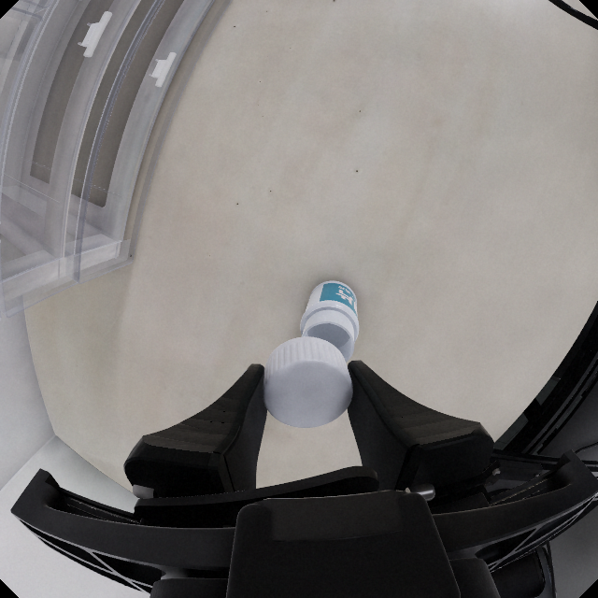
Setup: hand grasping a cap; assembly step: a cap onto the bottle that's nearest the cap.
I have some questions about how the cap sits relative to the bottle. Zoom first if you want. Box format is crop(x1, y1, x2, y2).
crop(210, 250, 390, 430)
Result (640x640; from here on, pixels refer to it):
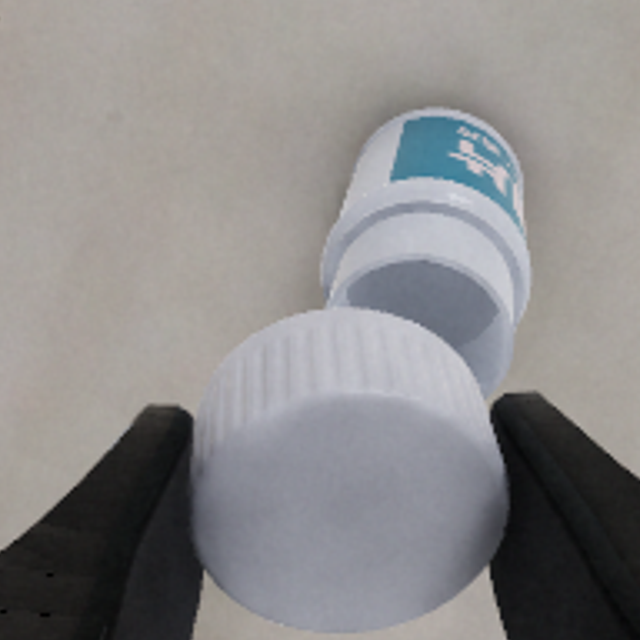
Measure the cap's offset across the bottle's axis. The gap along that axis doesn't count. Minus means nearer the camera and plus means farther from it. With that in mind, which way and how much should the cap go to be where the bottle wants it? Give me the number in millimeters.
+6.6 mm
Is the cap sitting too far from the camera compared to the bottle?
No
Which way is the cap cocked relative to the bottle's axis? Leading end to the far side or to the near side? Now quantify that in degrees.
far side, 2 degrees
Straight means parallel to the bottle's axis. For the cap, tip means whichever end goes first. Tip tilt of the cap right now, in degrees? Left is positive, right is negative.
+11°
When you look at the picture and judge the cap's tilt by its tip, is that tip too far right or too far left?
The tip is too far left.
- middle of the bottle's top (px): (416, 341)
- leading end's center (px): (340, 433)
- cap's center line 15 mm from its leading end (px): (348, 509)
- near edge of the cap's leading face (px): (360, 306)
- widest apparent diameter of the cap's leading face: 289 px
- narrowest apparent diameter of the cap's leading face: 236 px
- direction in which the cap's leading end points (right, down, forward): [-0.05, -0.34, 0.94]
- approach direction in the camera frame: [0.16, -0.34, 0.93]
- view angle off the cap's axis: 35 degrees
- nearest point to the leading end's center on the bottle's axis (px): (395, 486)
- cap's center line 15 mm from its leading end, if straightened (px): (321, 509)
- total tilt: 12 degrees
